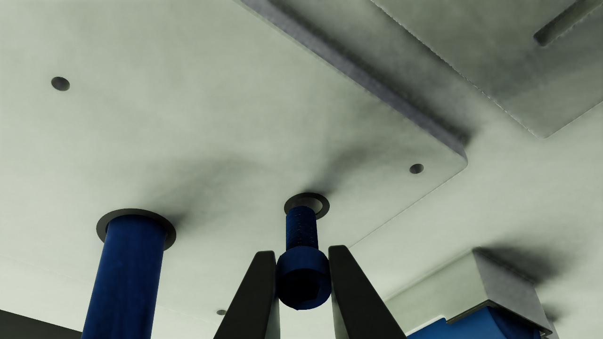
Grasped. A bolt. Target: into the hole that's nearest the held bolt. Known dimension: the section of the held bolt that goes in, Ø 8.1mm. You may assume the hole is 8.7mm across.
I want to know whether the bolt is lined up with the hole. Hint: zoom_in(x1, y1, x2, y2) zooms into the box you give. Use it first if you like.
zoom_in(230, 159, 410, 339)
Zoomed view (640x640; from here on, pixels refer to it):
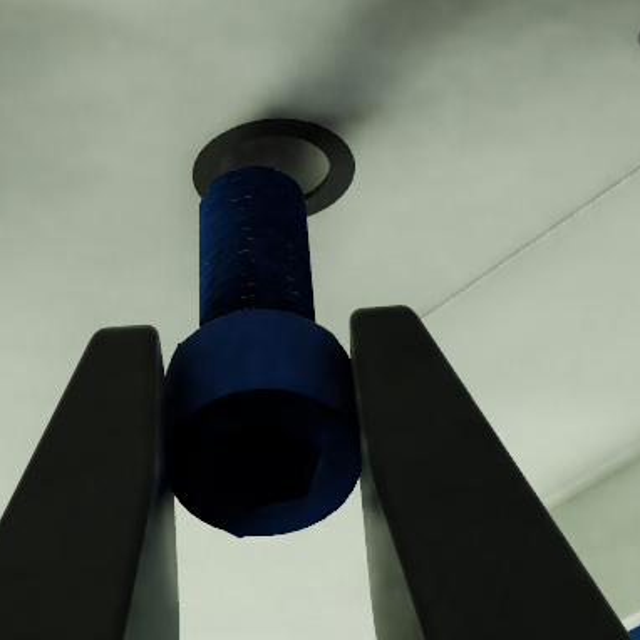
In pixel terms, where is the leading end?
(252, 205)
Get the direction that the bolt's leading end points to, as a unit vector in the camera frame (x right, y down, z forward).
[-0.03, -0.50, 0.87]
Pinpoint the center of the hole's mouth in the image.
(273, 172)
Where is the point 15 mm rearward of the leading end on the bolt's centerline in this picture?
(257, 331)
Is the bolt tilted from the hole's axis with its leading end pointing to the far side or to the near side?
far side
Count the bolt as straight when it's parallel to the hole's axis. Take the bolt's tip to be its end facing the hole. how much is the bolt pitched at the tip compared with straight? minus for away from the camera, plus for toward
-16°
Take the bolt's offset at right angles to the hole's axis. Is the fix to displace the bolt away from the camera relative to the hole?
Yes
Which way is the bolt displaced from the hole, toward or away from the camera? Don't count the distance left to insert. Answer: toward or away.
toward
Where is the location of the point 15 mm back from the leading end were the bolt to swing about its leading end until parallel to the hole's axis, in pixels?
(264, 372)
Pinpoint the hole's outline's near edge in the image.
(271, 135)
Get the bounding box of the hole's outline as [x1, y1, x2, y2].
[218, 136, 329, 208]
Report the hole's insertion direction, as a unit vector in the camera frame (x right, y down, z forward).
[-0.06, -0.72, 0.69]
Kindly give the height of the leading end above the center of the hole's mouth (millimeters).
4.8
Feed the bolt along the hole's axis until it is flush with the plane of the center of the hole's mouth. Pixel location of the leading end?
(249, 157)
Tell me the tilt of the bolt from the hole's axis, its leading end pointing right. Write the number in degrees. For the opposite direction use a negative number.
+1
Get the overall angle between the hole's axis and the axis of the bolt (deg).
16
